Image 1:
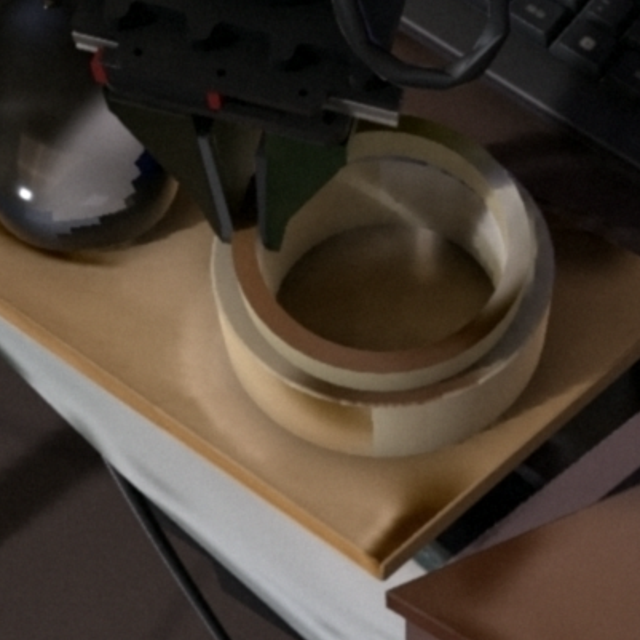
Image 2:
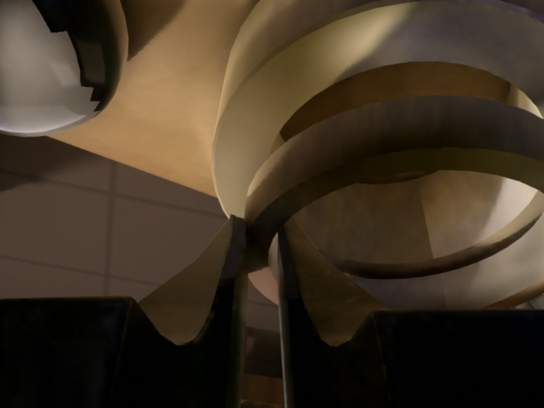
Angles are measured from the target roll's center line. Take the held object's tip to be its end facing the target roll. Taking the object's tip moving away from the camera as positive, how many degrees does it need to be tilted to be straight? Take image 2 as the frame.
7°
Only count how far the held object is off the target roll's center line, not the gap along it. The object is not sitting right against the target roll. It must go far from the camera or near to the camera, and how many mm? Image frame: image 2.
Near to the camera, by 5.5 mm.
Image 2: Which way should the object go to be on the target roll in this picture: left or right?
right
